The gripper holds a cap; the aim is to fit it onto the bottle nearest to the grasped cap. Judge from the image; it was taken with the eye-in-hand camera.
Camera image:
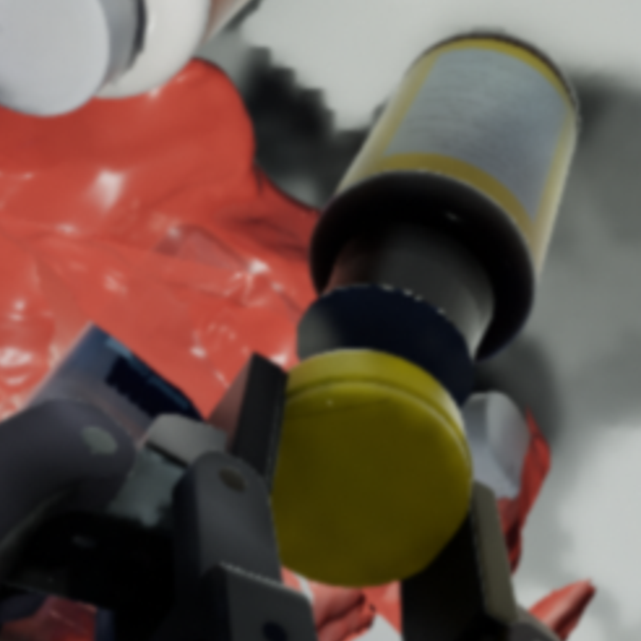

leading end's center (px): (355, 448)
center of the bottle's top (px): (383, 361)
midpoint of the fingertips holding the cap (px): (346, 461)
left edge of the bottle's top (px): (297, 324)
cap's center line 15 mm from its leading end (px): (354, 496)
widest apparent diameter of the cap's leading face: 220 px
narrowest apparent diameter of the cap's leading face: 189 px
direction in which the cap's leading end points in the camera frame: [0.00, -0.37, 0.93]
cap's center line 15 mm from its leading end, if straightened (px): (329, 510)

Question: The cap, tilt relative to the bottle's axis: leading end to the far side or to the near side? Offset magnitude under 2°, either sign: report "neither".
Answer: far side

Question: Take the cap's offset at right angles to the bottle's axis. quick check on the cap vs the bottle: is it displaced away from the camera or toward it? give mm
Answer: away from the camera, 3.9 mm

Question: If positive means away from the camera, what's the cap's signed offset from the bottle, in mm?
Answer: +3.9 mm

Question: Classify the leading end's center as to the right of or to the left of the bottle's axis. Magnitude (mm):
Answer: right, 1.6 mm

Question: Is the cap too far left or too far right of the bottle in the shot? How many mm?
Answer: Right, 1.6 mm

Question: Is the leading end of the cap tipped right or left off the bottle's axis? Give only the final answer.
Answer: left

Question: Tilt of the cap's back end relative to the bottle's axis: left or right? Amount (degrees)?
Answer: right, 11°
